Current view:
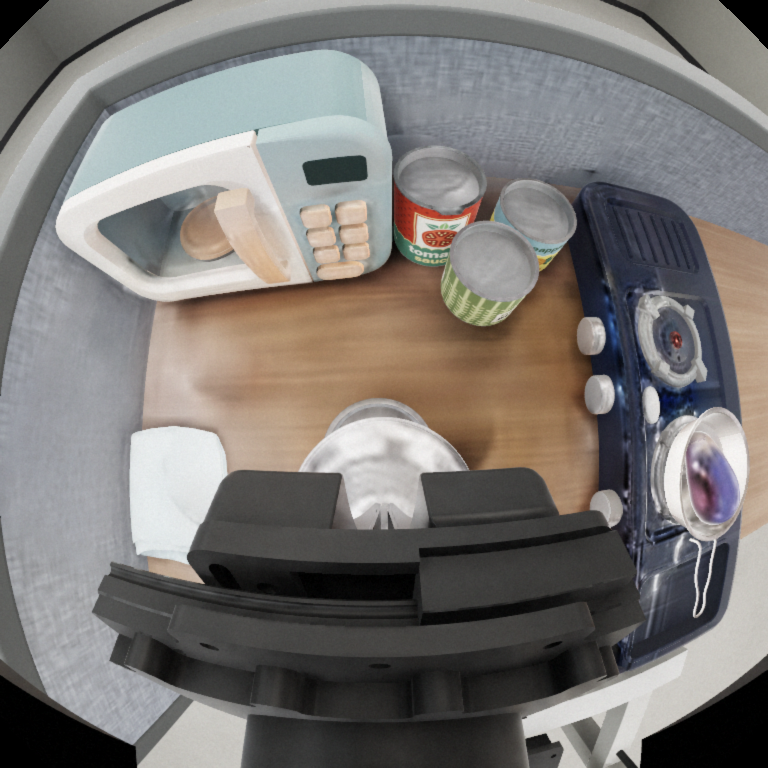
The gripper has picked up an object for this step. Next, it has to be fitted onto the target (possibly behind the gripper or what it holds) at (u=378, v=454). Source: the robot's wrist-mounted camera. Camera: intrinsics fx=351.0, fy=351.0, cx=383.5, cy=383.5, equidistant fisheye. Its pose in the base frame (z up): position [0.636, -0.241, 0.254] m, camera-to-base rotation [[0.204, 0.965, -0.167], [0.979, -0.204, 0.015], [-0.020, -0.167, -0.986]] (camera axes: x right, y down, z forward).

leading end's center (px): (385, 510)
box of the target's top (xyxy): [321, 397, 435, 511]
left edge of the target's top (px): (320, 453)
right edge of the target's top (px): (436, 454)
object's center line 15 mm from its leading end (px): (385, 520)
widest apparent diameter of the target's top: 114 px
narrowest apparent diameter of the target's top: 112 px
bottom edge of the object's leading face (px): (385, 592)
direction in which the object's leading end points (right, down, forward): [-0.01, 0.07, 1.00]
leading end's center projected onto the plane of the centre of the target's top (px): (385, 503)

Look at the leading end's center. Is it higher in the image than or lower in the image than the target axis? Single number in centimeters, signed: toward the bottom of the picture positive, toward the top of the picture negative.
2.83

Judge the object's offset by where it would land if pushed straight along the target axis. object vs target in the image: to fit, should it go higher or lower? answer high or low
high

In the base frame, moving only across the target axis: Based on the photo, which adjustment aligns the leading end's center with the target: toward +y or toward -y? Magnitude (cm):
+y, 0.14 cm

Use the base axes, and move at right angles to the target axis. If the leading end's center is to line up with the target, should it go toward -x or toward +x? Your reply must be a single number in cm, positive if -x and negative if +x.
2.86

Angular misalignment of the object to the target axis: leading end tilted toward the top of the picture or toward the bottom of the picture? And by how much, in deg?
up, 6°

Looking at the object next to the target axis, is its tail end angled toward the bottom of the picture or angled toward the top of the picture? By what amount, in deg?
down, 6°

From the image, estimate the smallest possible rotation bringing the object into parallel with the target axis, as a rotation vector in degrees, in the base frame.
[0, -6, 0]

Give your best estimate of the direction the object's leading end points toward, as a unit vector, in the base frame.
[-0.11, -0.01, -0.99]

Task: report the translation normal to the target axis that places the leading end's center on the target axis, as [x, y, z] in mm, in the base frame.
[-28.6, 1.4, 0.0]
